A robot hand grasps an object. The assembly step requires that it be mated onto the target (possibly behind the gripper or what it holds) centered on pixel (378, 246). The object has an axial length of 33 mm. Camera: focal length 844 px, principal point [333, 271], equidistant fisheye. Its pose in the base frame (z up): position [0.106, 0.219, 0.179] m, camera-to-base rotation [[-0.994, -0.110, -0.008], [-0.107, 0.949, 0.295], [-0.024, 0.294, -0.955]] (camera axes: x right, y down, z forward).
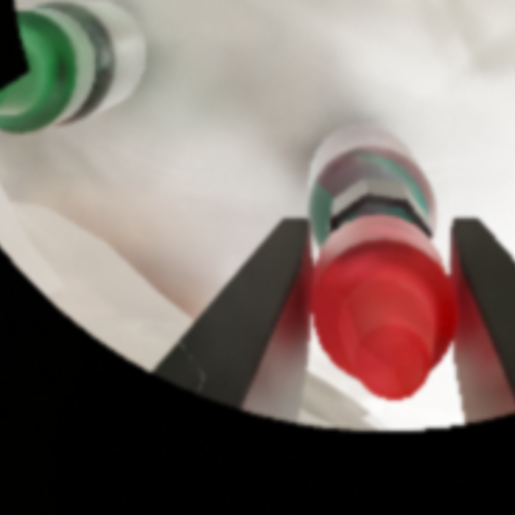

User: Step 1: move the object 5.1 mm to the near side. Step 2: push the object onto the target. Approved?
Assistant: Yes. It's already straight, so go ahead.
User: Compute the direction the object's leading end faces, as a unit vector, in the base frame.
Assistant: [-0.02, 0.02, -1.00]
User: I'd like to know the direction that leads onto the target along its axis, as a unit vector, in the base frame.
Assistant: [0.00, 0.00, -1.00]
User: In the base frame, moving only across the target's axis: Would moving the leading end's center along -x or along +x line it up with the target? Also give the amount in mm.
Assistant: +x, 0.8 mm
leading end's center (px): [380, 282]
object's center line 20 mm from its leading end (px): [381, 326]
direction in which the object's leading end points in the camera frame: [0.04, -0.28, 0.96]
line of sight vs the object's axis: 16.9 deg
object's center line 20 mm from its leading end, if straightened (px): [384, 329]
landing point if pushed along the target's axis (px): [379, 278]
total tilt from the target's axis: 1.4 deg
